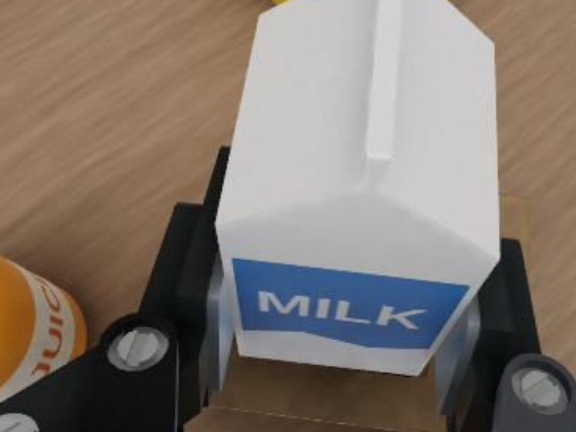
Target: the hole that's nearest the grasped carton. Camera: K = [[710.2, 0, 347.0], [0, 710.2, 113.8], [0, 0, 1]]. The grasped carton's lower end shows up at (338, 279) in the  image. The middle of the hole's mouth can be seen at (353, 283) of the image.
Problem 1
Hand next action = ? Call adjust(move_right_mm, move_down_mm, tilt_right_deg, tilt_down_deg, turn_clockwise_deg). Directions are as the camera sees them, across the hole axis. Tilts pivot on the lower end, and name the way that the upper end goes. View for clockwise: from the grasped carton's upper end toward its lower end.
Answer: adjust(4.8, -2.0, -2, 9, 1)
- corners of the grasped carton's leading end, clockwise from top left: (266, 193), (425, 212), (419, 377), (238, 356)
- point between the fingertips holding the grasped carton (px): (347, 212)
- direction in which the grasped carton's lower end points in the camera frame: [-0.08, 0.54, 0.84]
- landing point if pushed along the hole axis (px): (336, 291)
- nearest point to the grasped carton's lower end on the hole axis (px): (357, 271)
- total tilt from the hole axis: 10 degrees
